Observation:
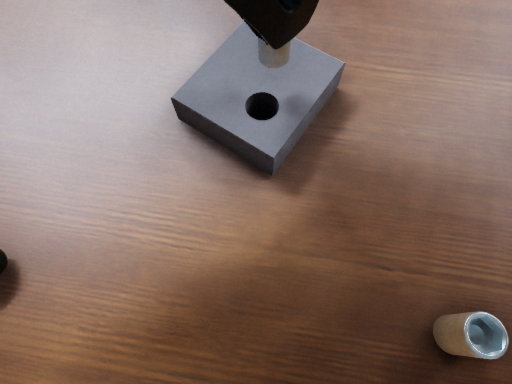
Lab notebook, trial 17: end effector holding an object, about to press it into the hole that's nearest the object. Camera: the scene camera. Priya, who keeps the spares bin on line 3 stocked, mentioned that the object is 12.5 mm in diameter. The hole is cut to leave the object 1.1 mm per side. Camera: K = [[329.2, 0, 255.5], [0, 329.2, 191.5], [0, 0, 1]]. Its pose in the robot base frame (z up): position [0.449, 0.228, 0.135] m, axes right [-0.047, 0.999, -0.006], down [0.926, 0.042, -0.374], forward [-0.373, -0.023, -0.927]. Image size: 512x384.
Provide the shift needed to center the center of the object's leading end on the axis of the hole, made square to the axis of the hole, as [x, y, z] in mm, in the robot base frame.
[11.3, -4.1, 0.0]
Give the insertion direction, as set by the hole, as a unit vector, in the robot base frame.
[0.00, 0.00, -1.00]
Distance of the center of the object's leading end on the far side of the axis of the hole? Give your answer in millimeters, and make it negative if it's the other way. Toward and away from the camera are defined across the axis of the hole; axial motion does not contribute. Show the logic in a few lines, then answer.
Leading end at [273, 57], hole at [262, 105]
Gap along the axis ≈ 16.4 mm
Pushed straight in, it lands at [272, 85]
Its miss has a component of 21.0 px farther from the camera
Scale that way ≈ 1.85 px/mm
Offset = 21.0 / 1.85 = 11.4 mm
Final answer: 11.4
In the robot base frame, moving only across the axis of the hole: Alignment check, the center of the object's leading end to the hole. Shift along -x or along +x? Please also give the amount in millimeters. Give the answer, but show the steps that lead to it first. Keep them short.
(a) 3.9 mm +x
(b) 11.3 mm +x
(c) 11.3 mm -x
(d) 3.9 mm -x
Move right ≈ -4.2 mm, along [0.00, 1.00, 0.00]
Move farther from the camera ≈ -11.3 mm, along [-1.00, 0.00, 0.00]
x: -4.2 × 0.0 + -11.3 × -1.0 = 11.3 mm
Final answer: b
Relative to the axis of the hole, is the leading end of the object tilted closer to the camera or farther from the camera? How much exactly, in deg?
Closer, 4°
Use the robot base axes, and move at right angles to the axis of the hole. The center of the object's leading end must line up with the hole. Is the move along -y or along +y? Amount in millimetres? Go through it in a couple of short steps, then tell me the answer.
Move right ≈ -4.2 mm, along [0.00, 1.00, 0.00]
Move farther from the camera ≈ -11.3 mm, along [-1.00, 0.00, 0.00]
y: -4.2 × 1.0 + -11.3 × 0.0 = -4.2 mm
Final answer: -y, 4.2 mm
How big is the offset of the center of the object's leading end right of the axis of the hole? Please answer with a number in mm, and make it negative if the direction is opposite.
4.2
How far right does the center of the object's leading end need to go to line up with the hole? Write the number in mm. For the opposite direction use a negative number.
-4.2
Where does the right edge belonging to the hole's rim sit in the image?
[279, 106]
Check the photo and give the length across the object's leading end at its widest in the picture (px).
31 px
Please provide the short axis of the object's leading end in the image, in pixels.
22 px
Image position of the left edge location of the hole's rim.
[245, 105]
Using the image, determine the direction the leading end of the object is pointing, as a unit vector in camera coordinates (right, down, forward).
[0.03, 0.44, 0.90]
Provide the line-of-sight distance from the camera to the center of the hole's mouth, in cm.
14.8 cm
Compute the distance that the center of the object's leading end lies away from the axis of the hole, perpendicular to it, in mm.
12.1 mm
